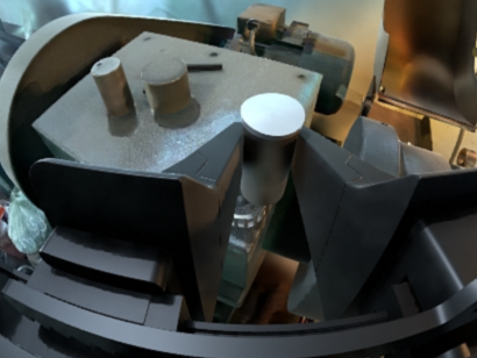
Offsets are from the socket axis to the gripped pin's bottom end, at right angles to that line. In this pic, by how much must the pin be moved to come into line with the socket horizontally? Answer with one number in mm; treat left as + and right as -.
+9.3 mm
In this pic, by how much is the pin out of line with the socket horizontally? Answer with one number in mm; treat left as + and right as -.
-9.3 mm
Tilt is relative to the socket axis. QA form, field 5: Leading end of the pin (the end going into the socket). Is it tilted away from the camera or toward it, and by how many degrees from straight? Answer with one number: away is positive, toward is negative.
-4.3°
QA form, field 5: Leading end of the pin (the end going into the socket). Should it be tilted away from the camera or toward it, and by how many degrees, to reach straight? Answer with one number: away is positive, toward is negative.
4.3°
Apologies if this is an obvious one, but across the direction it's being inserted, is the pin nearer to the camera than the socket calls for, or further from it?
nearer
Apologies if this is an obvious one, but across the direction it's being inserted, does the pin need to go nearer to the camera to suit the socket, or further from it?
further
